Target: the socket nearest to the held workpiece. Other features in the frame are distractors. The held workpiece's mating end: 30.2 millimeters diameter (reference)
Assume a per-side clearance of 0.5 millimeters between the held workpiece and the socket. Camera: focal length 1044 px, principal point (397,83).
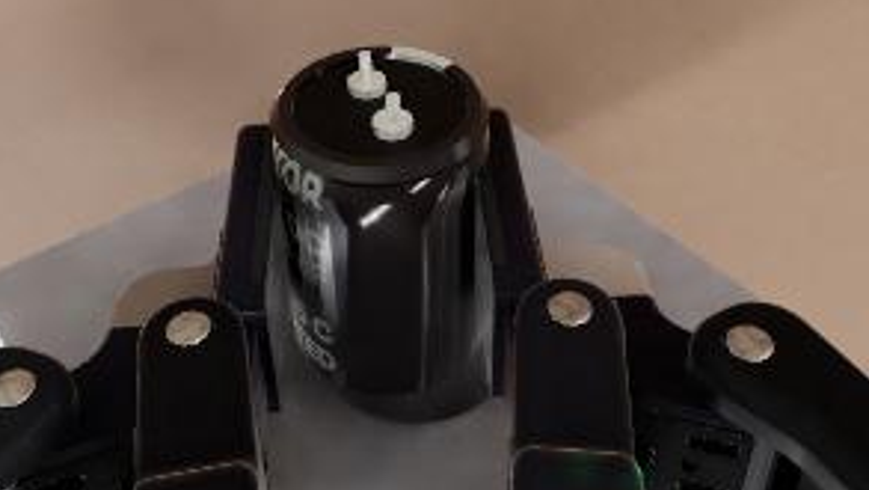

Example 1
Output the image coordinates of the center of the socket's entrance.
(414,343)
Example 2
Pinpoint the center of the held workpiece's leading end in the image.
(389,322)
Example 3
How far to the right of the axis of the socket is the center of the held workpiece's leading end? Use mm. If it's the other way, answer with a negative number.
-4
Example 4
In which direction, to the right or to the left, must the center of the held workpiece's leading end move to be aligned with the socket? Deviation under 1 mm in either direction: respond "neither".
Right
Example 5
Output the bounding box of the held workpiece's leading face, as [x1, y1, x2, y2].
[296, 255, 483, 399]
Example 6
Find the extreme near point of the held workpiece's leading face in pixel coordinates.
(390,399)
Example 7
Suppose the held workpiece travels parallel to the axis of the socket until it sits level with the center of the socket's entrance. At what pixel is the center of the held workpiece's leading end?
(389,333)
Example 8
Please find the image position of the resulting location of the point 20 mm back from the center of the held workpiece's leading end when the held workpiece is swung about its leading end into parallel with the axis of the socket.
(386,229)
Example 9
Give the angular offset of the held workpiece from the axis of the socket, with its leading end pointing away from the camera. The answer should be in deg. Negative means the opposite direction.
1
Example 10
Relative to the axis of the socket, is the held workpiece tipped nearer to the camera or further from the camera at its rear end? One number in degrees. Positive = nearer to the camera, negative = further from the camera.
1
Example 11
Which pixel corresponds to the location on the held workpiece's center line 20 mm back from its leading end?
(385,231)
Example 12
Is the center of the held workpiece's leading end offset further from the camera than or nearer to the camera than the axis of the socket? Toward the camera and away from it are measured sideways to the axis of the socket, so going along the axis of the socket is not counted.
Further
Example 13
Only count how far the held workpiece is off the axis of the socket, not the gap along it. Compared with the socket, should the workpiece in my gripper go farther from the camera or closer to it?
It should go closer to the camera.
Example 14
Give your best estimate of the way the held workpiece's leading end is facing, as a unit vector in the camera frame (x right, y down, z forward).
[0.02, 0.82, 0.58]
